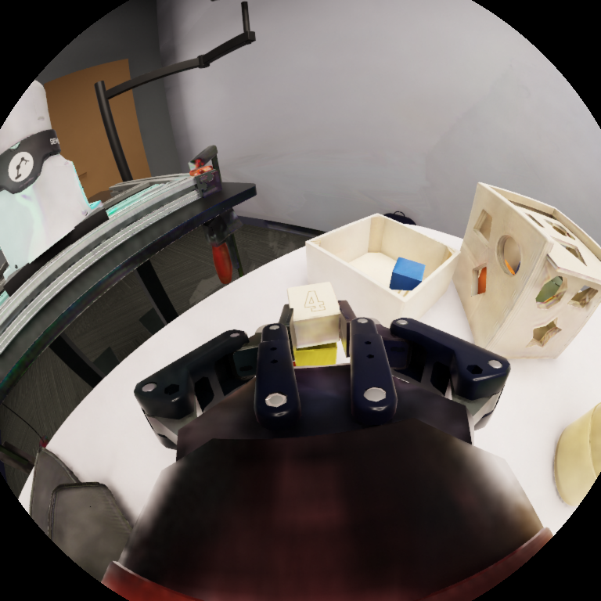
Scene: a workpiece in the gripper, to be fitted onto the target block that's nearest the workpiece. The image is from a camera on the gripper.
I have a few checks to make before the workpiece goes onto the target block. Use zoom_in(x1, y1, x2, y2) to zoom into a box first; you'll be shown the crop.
zoom_in(270, 290, 370, 390)
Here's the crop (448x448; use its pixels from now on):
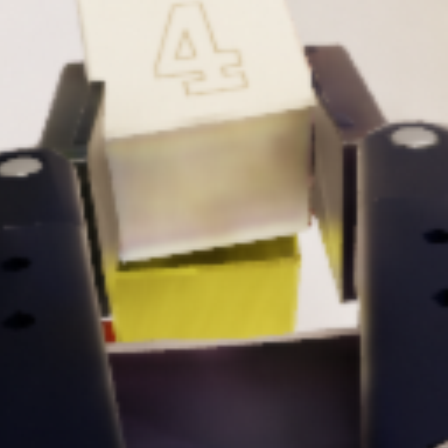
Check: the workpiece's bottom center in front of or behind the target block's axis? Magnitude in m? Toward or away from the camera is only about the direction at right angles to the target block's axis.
0.000 m
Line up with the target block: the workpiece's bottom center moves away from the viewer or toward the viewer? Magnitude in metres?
0.000 m
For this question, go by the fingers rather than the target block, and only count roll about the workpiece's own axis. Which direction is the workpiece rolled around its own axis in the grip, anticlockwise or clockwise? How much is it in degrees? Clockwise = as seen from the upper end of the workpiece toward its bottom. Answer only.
7.2° anticlockwise
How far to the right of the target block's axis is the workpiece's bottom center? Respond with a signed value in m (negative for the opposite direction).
0.000
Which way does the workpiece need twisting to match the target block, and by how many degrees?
Clockwise, 6.3°
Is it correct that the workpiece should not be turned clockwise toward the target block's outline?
No
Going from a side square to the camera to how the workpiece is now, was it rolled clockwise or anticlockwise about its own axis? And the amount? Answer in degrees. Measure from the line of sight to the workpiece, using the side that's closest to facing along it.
7.2° anticlockwise
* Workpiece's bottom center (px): [199, 173]
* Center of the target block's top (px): [197, 192]
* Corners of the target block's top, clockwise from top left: [102, 128], [280, 115], [303, 262], [103, 277]
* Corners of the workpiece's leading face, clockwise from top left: [95, 119], [270, 90], [314, 233], [118, 267]
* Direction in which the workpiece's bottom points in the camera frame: [0.09, 0.72, 0.69]
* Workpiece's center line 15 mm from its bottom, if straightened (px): [196, 106]
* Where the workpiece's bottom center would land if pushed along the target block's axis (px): [200, 193]
